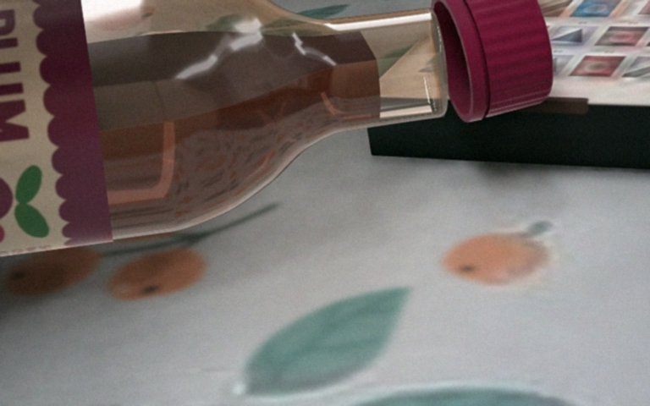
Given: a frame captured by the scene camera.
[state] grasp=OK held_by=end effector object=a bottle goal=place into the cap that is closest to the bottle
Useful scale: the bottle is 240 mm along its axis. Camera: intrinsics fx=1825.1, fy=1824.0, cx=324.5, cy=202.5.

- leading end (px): (436,62)
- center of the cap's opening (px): (452,58)
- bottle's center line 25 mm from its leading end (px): (329,76)
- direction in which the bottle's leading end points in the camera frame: [0.98, -0.13, 0.12]
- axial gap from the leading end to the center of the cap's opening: 3.9 mm
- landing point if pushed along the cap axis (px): (452,58)
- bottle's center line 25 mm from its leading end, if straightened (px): (332,88)
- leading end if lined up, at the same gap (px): (436,62)
